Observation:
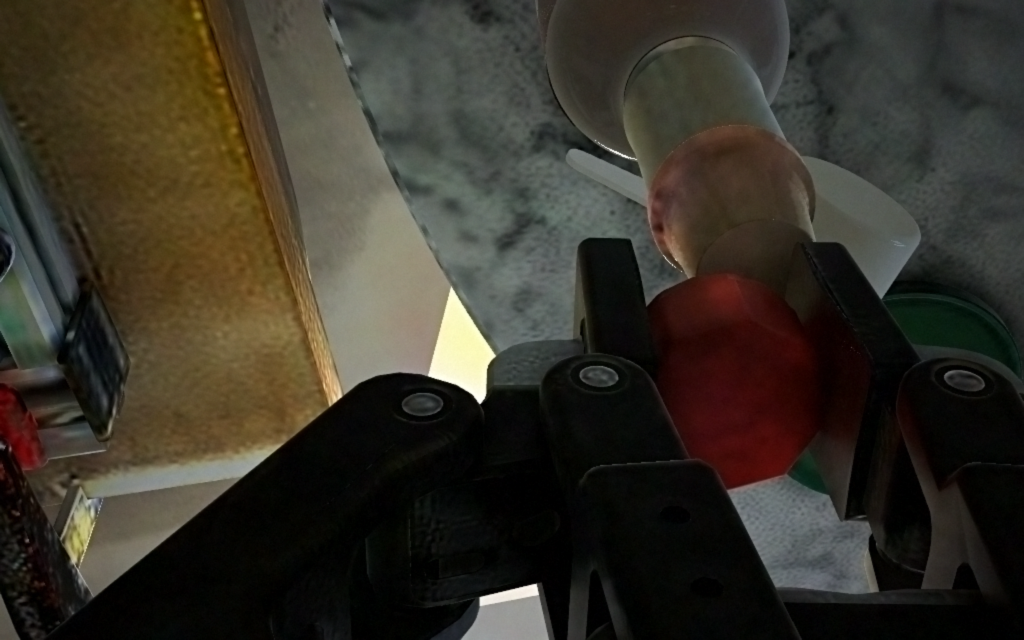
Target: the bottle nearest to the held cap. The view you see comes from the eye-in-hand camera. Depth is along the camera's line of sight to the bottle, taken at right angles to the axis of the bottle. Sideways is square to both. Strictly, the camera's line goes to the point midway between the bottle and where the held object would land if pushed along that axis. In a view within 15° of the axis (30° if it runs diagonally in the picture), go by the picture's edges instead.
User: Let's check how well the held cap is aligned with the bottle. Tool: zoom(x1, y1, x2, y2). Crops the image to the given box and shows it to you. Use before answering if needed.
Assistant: zoom(500, 140, 910, 550)
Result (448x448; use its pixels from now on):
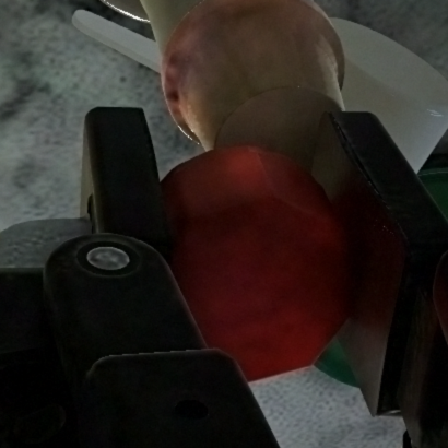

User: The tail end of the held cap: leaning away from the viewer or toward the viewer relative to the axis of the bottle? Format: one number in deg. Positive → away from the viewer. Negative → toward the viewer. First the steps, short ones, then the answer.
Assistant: If it were straight, the held cap would be seen about 37° from end-on
It's seen about 30° from end-on
Its tail end leans 37 - 30 = 7° toward the viewer, so its leading end points away from the viewer
Answer: -7

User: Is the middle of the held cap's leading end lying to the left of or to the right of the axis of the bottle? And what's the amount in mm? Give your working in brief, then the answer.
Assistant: Leading end at (232, 235), bottle at (281, 146)
Gap along the axis ≈ 15.0 mm
Pushed straight on, it lands at (212, 170)
Its miss has a component of 73.7 px to the left
Scale that way ≈ 7.65 px/mm
Offset = 73.7 / 7.65 = 9.6 mm
Answer: 9.6 mm left

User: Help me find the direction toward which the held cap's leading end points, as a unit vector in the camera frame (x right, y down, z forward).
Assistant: [-0.01, -0.46, 0.89]

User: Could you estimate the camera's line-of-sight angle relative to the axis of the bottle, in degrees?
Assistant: 34

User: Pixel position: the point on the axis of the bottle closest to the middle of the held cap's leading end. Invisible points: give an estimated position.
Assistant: (307, 210)

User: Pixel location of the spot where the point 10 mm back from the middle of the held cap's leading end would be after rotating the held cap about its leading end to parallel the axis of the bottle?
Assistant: (247, 285)
